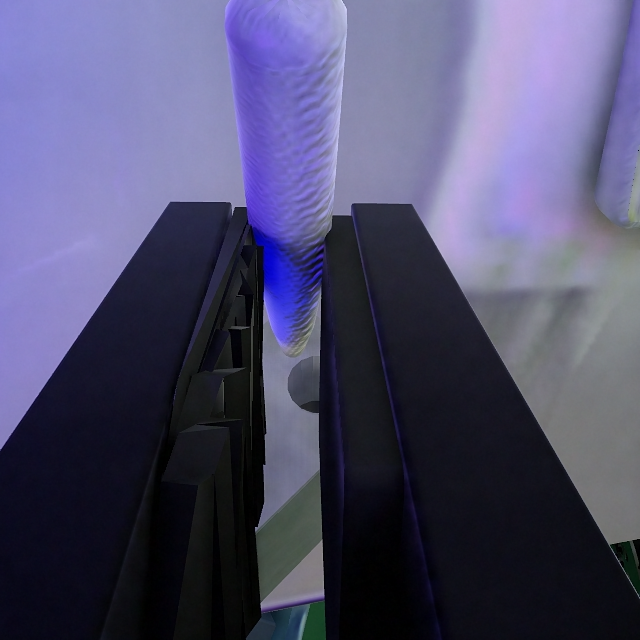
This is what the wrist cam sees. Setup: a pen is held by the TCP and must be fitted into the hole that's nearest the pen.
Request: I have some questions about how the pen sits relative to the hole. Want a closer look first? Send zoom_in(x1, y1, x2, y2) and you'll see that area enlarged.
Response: zoom_in(130, 140, 450, 460)
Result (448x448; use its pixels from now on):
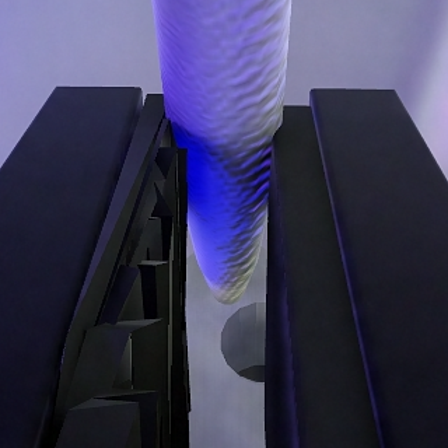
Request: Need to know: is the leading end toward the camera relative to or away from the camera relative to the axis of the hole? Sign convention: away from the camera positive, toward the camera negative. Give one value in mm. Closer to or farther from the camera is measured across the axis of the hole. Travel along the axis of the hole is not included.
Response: +3.7
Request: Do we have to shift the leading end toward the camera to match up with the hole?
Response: Yes
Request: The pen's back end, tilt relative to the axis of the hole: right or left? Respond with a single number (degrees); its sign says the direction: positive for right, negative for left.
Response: +0.7
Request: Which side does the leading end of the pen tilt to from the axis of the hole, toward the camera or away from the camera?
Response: Away
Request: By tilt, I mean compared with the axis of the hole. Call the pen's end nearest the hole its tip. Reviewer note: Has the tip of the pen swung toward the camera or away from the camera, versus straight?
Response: The tip has swung 7.2° away from the camera.
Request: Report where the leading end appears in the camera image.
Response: [228, 291]
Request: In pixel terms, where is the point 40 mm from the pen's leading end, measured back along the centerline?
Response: [225, 73]
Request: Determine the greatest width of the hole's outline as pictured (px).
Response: 90 px
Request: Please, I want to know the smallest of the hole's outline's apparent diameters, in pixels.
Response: 80 px
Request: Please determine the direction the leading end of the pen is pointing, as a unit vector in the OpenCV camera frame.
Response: [-0.03, 0.39, 0.92]
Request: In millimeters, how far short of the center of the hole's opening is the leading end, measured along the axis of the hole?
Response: 3.8 mm
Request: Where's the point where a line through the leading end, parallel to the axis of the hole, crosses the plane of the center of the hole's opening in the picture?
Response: [228, 308]
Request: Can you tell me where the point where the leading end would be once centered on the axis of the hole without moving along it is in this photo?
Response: [265, 324]
